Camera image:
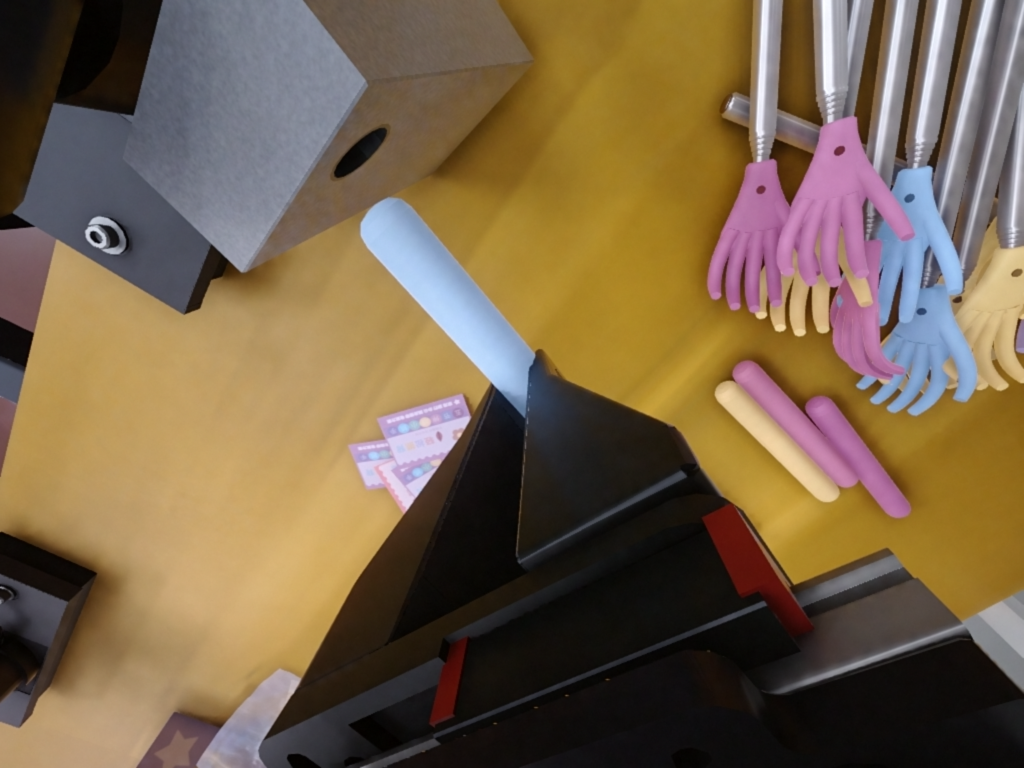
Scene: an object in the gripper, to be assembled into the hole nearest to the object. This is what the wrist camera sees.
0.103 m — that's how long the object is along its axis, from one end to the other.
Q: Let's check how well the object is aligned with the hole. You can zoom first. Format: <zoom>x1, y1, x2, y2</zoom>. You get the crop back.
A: <zoom>210, 0, 620, 410</zoom>
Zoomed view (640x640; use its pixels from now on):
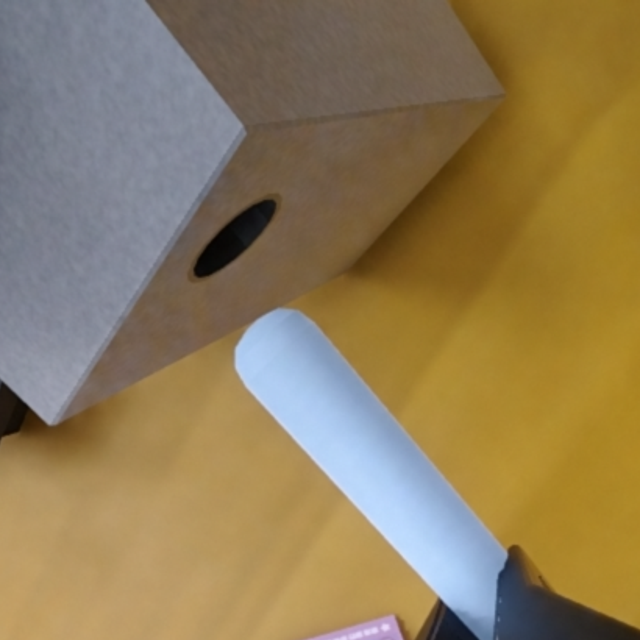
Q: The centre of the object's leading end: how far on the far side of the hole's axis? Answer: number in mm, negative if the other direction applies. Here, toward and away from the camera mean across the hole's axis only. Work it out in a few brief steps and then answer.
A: Leading end at (254, 324), hole at (235, 239)
Gap along the axis ≈ 11.9 mm
Pushed straight in, it lands at (190, 250)
Its miss has a component of 22.5 px towards the camera
Scale that way ≈ 2.16 px/mm
Offset = 22.5 / 2.16 = 10.4 mm
So: -10.4
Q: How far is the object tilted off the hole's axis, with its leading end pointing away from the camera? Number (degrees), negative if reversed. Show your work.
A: If it were straight, the object would be seen about 81° from end-on
It's seen about 84° from end-on
Its tail end leans 84 - 81 = 3° away from the camera, so its leading end points towards the camera
So: -3
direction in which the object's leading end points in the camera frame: [-0.62, -0.69, -0.37]
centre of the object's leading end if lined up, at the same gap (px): (291, 307)
